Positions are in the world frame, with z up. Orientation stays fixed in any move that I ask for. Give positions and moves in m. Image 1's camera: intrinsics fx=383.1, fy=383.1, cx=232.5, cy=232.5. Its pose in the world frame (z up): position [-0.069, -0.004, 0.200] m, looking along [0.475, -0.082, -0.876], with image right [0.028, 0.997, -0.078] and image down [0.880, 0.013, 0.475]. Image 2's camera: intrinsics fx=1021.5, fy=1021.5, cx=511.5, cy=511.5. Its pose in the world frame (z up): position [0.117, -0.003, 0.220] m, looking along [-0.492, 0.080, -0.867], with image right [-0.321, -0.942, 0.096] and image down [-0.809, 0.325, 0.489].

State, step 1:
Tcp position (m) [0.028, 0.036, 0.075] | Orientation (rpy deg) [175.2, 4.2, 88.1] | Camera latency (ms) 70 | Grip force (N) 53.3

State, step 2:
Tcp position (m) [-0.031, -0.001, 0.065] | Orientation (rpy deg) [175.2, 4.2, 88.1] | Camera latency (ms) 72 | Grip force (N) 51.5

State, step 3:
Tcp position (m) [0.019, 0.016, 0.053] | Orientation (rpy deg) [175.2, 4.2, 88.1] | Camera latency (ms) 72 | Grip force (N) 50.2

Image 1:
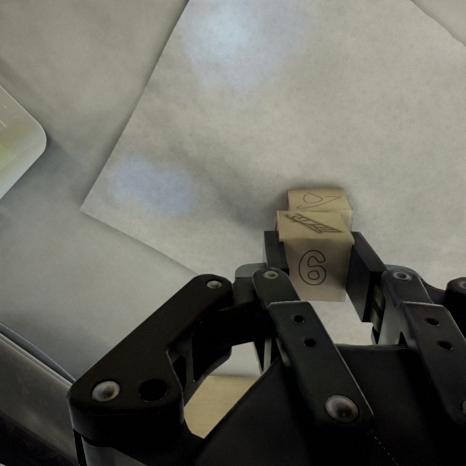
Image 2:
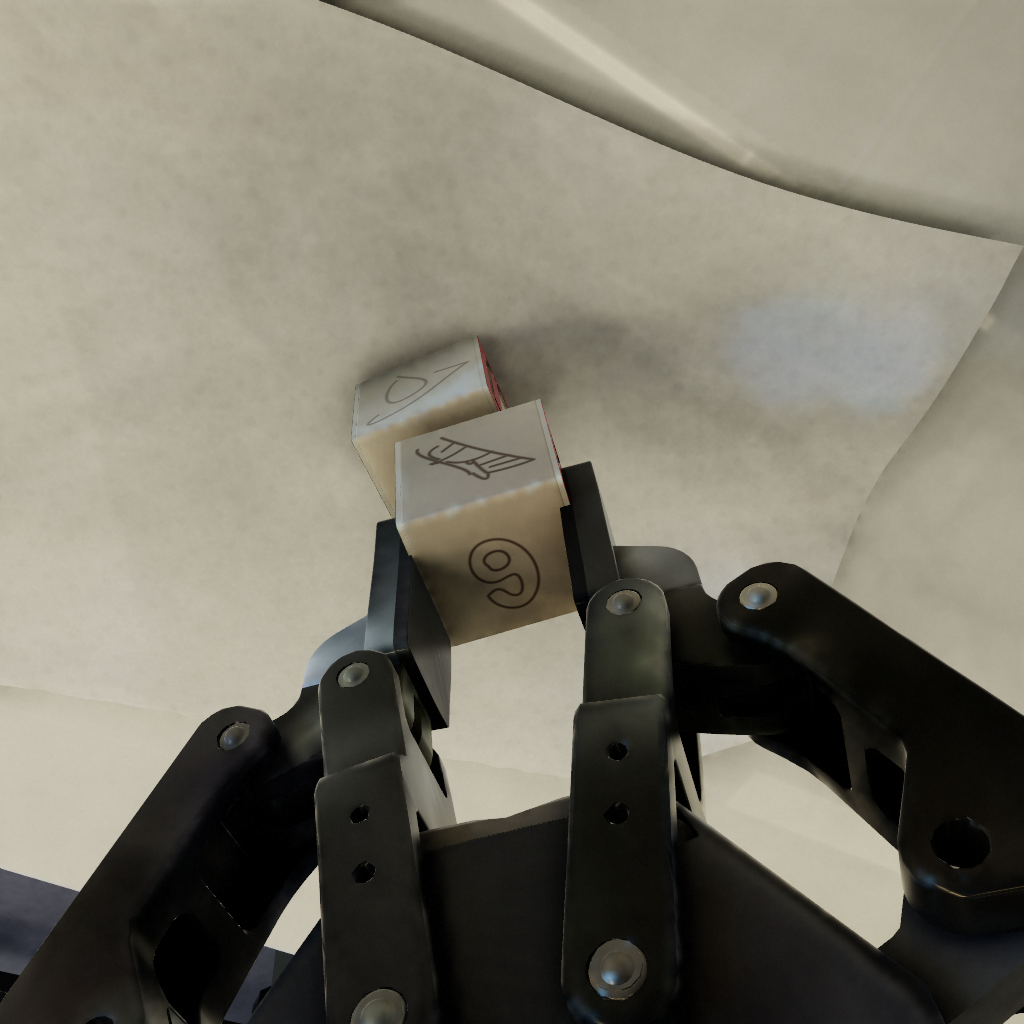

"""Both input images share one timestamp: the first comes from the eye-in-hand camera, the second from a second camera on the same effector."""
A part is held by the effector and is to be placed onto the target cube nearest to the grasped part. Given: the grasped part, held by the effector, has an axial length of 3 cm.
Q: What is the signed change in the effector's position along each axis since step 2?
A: [0.050, 0.017, -0.012]
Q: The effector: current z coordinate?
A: 0.053 m
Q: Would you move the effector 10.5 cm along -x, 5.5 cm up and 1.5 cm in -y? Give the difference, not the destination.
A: [-0.105, -0.015, 0.055]
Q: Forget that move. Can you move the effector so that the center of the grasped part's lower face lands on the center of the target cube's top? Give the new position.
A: [0.021, 0.024, 0.047]
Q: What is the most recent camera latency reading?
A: 72 ms
